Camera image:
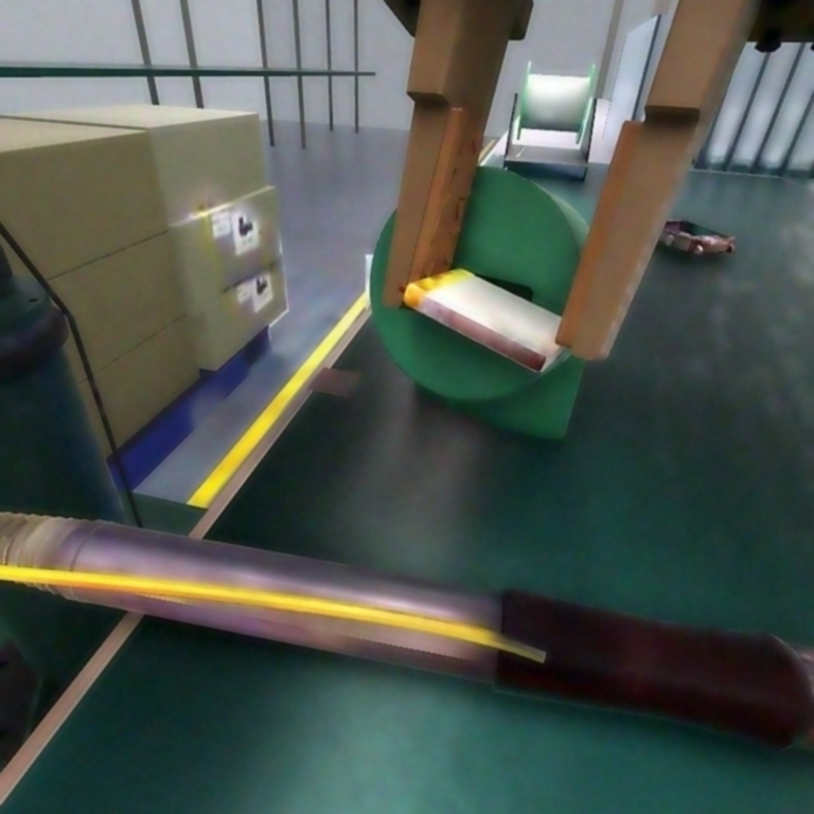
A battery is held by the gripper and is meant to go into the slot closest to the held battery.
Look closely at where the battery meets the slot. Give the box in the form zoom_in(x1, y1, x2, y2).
zoom_in(240, 140, 710, 610)
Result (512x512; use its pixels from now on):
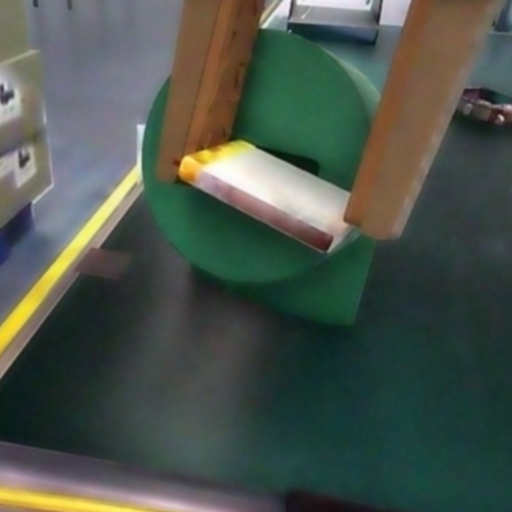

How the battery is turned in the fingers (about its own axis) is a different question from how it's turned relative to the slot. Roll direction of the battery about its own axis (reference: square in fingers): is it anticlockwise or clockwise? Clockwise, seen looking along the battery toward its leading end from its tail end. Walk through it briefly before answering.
Across its leading end, its midline runs from (236, 146) to (367, 210)
Square in the fingers, that would run from (232, 161) to (373, 195)
So it's rolled about 12° clockwise
Answer: clockwise

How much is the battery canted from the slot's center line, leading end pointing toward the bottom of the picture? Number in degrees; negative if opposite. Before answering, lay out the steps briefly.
Leading end at (299, 177)
20 mm back along its center line: (253, 208)
If it were straight, that would be at (258, 182)
The difference has a component of 26.9 px toward the bottom of the picture
At about 6.58 px/mm, that's 26.9 / 6.58 = 4.1 mm
Its tail end leans asin(4.1 / 20) = 12° that way, so its leading end points toward the top of the picture
Answer: -12

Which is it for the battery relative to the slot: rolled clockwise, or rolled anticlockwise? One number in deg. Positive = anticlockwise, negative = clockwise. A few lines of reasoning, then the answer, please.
Across its leading end, its midline runs from (236, 146) to (367, 210)
Matched to the slot, that would run from (233, 160) to (373, 195)
So it's rolled about 12° clockwise
Answer: -12

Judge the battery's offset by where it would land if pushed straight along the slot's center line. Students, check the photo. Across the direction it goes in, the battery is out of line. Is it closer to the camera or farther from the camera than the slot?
Closer

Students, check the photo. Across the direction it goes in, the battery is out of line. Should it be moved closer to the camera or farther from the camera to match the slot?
Farther

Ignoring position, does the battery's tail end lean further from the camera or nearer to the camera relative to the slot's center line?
further

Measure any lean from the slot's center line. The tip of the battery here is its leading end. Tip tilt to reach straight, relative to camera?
3° away from the camera.
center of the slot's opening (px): (243, 162)
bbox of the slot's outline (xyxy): [177, 129, 317, 198]
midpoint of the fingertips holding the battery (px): (274, 204)
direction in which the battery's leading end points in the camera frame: [0.52, -0.40, 0.76]
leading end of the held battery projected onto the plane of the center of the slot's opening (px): (303, 176)
